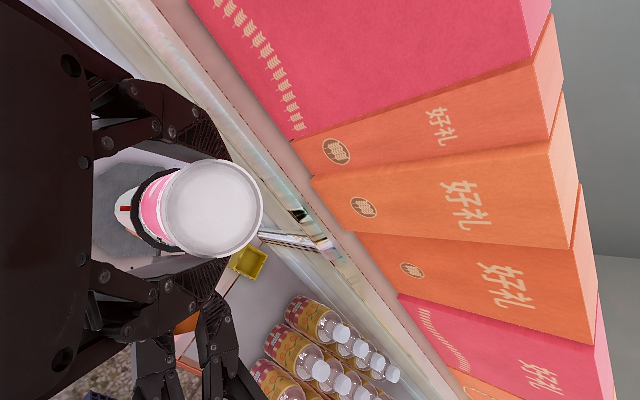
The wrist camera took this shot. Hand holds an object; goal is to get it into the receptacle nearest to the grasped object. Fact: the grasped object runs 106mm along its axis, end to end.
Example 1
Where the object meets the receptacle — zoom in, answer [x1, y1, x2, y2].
[80, 120, 250, 290]
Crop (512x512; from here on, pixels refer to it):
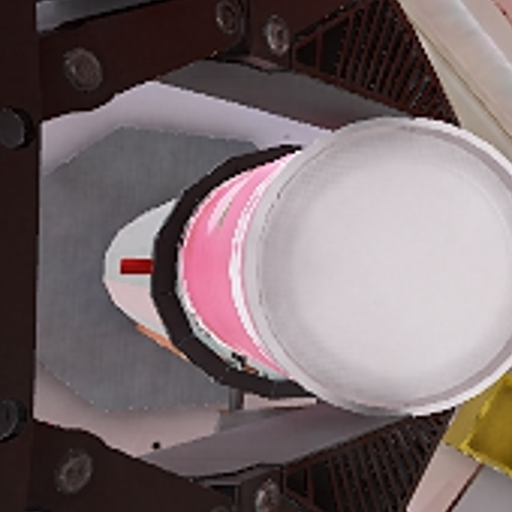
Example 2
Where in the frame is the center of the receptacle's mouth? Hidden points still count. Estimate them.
[305, 271]
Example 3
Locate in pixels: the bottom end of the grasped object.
[296, 263]
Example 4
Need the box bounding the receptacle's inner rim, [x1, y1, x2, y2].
[179, 165, 412, 377]
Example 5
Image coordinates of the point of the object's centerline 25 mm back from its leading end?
[316, 263]
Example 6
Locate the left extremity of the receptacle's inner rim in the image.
[177, 272]
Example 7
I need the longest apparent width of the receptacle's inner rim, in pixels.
234
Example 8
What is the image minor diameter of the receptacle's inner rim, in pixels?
212
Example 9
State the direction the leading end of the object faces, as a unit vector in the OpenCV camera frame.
[-0.63, 0.02, 0.77]
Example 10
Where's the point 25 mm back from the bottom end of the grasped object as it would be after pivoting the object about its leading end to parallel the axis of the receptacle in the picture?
[318, 263]
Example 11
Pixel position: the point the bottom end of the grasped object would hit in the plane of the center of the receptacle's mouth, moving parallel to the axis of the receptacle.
[295, 263]
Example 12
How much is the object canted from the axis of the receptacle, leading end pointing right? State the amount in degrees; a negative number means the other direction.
1
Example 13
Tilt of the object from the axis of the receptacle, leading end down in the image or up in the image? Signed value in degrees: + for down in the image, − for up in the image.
0
